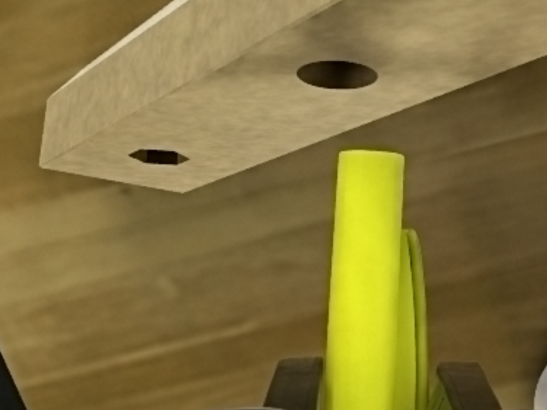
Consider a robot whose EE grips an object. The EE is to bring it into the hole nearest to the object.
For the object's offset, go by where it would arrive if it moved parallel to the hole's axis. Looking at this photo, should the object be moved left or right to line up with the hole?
It should be moved left.
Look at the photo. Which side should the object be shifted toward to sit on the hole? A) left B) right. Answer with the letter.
A
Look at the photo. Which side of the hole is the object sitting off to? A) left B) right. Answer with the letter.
B
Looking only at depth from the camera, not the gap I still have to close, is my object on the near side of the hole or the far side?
It's on the near side.
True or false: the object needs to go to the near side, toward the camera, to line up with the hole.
False
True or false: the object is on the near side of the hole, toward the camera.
True
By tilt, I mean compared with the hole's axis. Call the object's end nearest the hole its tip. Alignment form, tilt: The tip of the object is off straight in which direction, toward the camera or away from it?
The tip is off straight by 10° toward the camera.
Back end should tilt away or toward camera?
toward
